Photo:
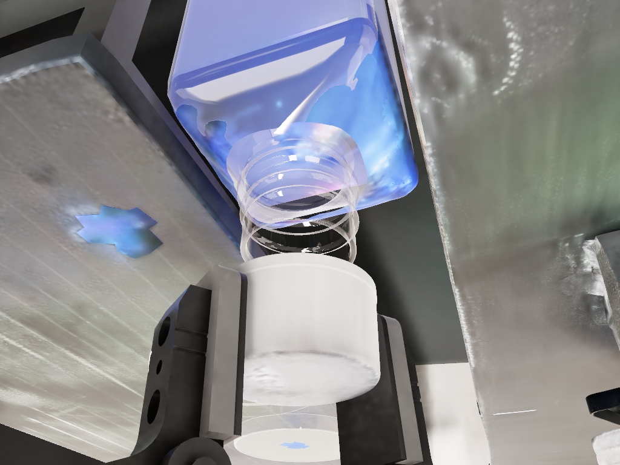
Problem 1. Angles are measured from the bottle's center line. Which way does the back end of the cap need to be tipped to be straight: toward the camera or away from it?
The back end needs to be tipped toward the camera.
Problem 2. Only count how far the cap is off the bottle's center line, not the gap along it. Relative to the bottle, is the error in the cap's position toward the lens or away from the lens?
Toward the lens
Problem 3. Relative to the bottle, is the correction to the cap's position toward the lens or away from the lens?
Away from the lens
